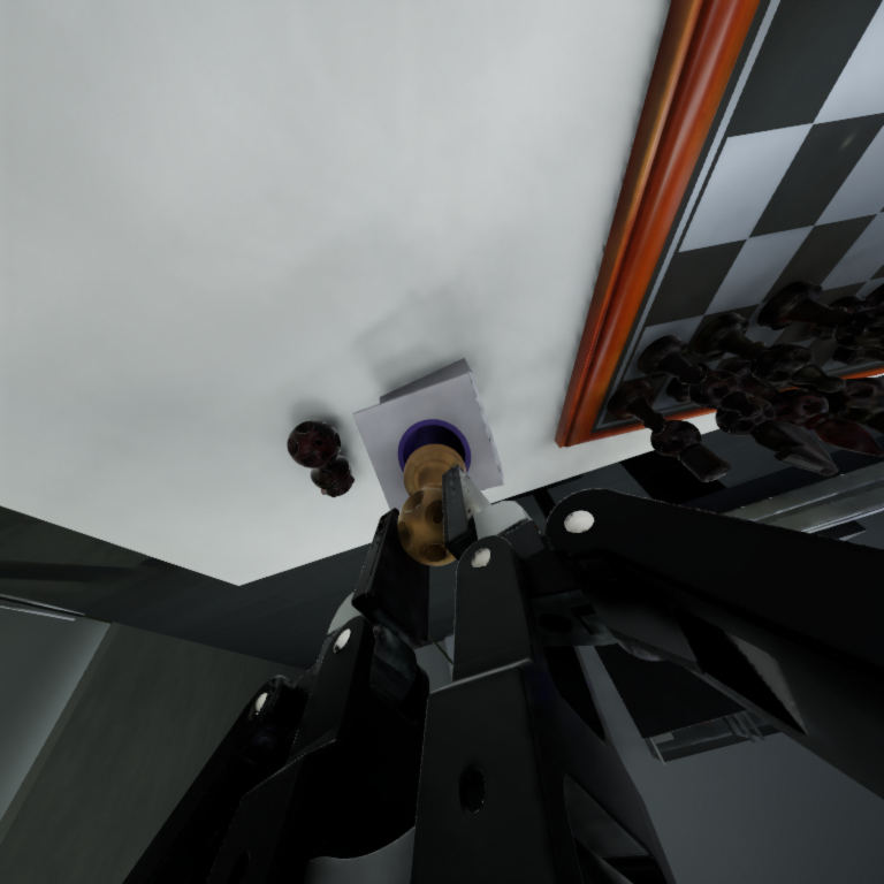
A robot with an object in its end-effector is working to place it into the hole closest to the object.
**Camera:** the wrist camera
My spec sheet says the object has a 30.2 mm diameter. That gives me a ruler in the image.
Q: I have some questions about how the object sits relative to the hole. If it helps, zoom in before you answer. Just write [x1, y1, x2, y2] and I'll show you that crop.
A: [350, 390, 550, 590]
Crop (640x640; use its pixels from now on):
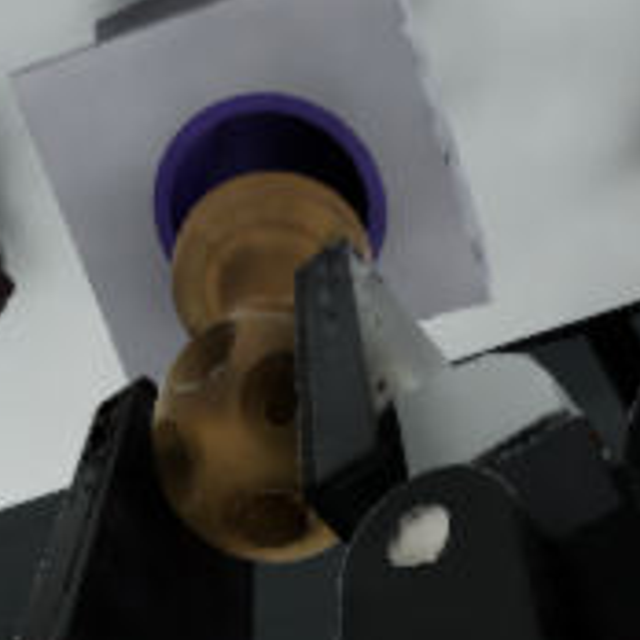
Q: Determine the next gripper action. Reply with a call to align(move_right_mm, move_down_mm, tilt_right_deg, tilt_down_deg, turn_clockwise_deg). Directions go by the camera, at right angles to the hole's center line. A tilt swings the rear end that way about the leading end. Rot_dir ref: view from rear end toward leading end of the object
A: align(-2.1, -6.5, -9, -4, 0)
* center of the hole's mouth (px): (267, 211)
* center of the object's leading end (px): (272, 263)
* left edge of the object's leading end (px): (174, 264)
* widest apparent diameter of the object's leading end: 196 px
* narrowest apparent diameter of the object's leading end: 180 px
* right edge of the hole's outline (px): (369, 215)
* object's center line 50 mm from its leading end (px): (260, 465)
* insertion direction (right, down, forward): [0.17, -0.22, 0.96]
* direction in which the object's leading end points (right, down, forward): [0.00, -0.29, 0.96]
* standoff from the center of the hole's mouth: 6.3 mm
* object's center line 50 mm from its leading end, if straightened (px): (176, 428)
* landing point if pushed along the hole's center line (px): (280, 250)
